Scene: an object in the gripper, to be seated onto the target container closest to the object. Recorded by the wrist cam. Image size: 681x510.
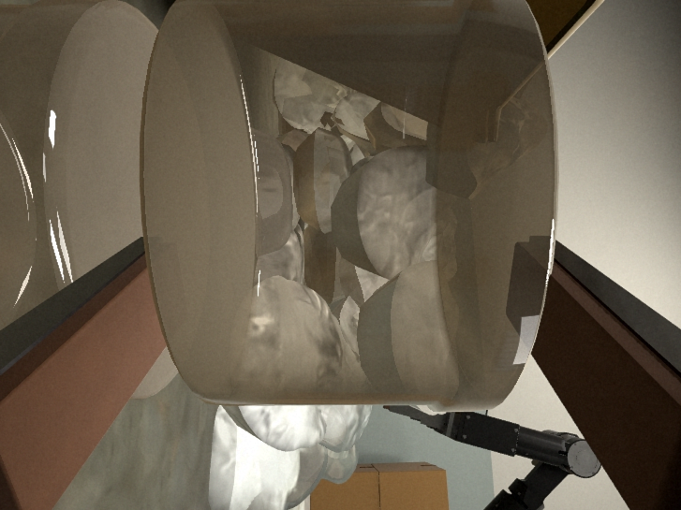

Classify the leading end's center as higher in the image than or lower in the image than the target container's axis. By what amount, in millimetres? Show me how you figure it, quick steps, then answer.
Leading end at (220, 209), target container at (162, 210)
Gap along the axis ≈ 17.0 mm
Pushed straight on, it lands at (147, 209)
Its miss has a component of 0.5 px toward the top of the picture
Scale that way ≈ 4.05 px/mm
Offset = 0.5 / 4.05 = 0.1 mm
Answer: Higher, 0.1 mm

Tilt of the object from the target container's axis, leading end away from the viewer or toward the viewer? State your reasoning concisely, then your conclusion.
If it were straight, the object would be seen about 77° from end-on
It's seen about 75° from end-on
Its back end leans 77 - 75 = 2° toward the viewer, so its leading end points away from the viewer
Answer: Away

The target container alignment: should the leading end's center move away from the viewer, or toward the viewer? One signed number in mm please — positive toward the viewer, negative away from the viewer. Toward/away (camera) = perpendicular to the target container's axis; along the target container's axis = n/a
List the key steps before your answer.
Leading end at (220, 209), target container at (162, 210)
Gap along the axis ≈ 17.0 mm
Pushed straight on, it lands at (147, 209)
Its miss has a component of 15.3 px toward the viewer
Scale that way ≈ 1.54 px/mm
Offset = 15.3 / 1.54 = 9.9 mm
Answer: -9.9
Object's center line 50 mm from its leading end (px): (427, 208)
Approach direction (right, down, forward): [-1.00, 0.01, -0.06]
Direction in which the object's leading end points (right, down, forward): [-1.00, 0.01, -0.03]
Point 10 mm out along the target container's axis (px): (202, 210)
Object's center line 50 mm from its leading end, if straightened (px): (426, 209)
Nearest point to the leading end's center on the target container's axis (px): (229, 210)
